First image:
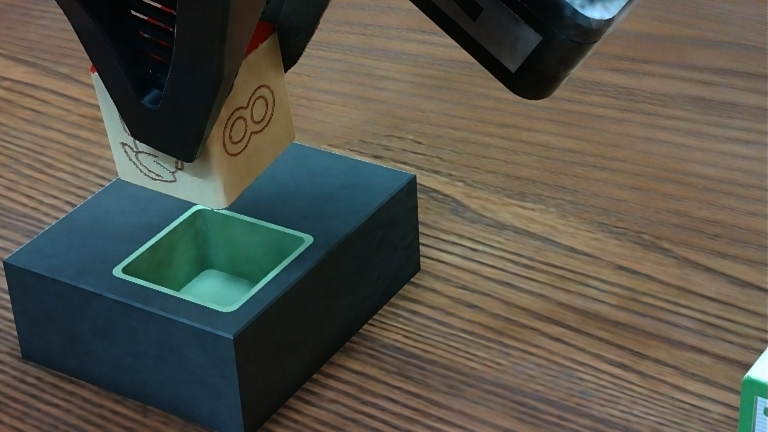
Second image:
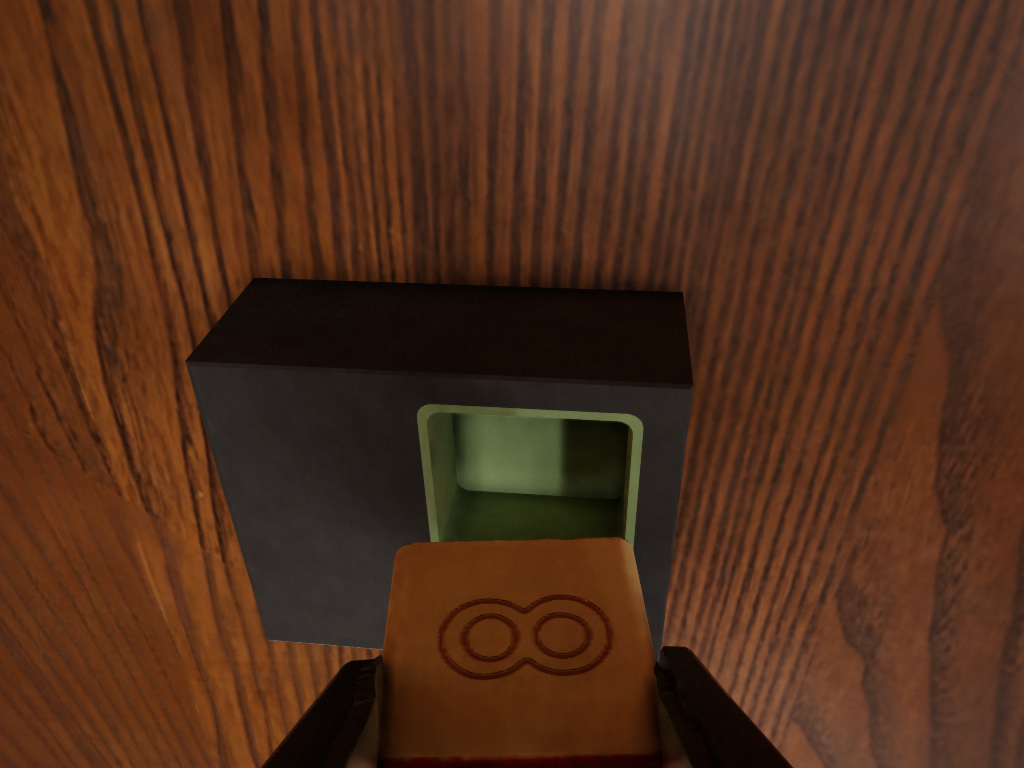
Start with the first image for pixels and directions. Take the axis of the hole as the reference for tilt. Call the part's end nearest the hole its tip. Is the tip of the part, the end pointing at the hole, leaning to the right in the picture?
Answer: Yes
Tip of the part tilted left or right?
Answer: Right
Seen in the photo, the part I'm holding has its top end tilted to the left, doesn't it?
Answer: Yes
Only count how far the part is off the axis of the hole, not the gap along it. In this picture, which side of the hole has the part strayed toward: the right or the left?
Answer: It has strayed toward the right.
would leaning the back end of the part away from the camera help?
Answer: yes
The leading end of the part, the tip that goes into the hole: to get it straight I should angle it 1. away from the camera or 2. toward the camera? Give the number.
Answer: 2
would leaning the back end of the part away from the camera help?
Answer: yes
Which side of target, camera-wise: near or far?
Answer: Near.
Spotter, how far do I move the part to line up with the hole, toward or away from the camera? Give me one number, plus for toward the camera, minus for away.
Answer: -2.4 mm
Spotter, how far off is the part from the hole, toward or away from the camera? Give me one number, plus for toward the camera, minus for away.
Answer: +2.4 mm
